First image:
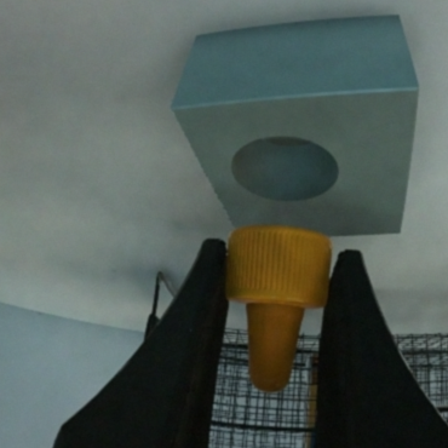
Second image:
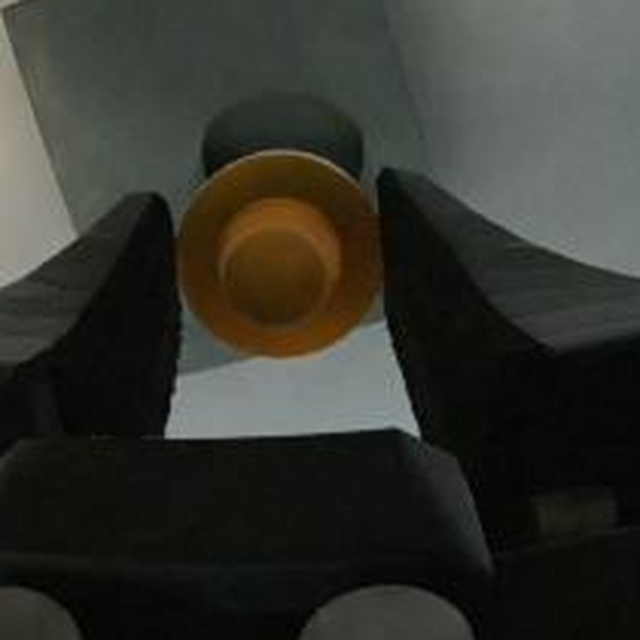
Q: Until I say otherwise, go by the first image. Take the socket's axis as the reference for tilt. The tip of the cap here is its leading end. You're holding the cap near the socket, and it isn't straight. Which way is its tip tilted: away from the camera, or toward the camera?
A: toward
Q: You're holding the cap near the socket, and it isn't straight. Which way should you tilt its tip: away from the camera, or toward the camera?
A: away
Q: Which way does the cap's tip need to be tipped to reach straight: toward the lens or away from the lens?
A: Away from the lens, by 13°.
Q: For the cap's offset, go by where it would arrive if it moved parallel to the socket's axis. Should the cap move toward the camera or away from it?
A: away
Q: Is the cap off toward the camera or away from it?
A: toward
